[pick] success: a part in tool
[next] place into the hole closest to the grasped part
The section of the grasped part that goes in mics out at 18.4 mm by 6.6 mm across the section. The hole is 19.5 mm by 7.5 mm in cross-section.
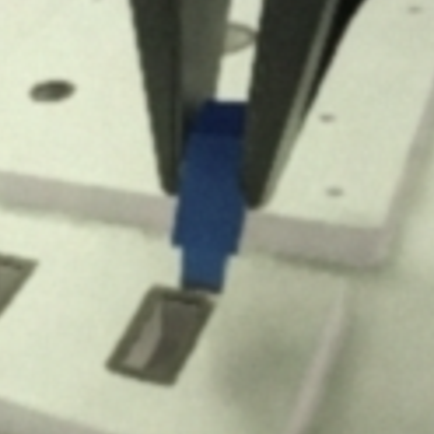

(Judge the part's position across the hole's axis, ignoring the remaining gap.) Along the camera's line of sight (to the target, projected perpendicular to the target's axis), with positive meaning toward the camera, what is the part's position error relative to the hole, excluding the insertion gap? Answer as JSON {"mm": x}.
{"mm": -4}
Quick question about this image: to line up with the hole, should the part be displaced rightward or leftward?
It should be displaced leftward.
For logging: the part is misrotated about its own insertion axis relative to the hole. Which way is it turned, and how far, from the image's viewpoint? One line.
counterclockwise 9 degrees
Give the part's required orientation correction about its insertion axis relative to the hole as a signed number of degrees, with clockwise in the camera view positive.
9°
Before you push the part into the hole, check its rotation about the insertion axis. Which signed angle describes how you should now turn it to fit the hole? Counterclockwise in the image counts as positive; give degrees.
-9°
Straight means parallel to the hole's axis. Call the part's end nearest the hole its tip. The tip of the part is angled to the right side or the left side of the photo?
It is angled to the left side.
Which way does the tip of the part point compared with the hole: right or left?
Left
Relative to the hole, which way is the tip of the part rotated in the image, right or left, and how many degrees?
Left, 3 degrees
